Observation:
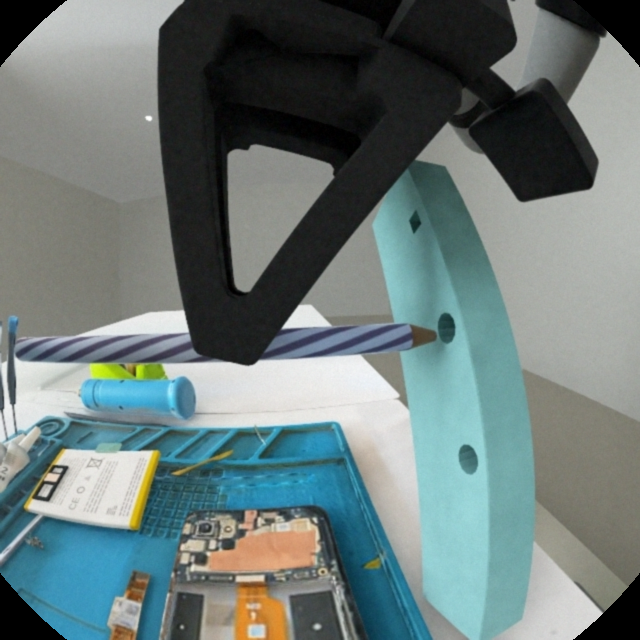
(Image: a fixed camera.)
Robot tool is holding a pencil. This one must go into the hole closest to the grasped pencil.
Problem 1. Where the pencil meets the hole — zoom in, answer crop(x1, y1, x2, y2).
crop(330, 230, 490, 390)
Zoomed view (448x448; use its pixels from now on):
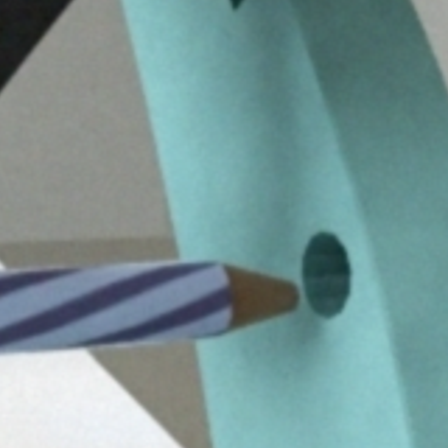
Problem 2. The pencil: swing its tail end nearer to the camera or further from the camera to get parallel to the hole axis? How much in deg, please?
0 deg
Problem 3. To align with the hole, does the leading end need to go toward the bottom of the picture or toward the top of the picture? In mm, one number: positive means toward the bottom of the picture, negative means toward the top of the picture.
-2
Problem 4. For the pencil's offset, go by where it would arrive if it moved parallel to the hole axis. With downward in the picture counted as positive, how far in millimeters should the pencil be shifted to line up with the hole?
-2 mm
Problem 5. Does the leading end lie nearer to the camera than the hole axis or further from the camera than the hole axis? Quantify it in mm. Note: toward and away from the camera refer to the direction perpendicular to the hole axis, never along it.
0 mm
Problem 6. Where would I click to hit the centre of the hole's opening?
(325, 275)
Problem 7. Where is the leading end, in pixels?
(292, 295)
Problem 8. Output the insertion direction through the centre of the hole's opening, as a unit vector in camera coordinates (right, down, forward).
[0.98, -0.05, 0.17]
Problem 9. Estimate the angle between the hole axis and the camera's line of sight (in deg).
55 deg
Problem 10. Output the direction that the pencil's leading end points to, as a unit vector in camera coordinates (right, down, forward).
[0.98, -0.04, 0.18]
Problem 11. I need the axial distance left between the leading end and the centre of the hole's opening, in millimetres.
4 mm
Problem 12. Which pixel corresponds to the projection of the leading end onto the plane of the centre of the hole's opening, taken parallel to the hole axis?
(324, 292)
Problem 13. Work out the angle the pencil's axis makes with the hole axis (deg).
1 deg
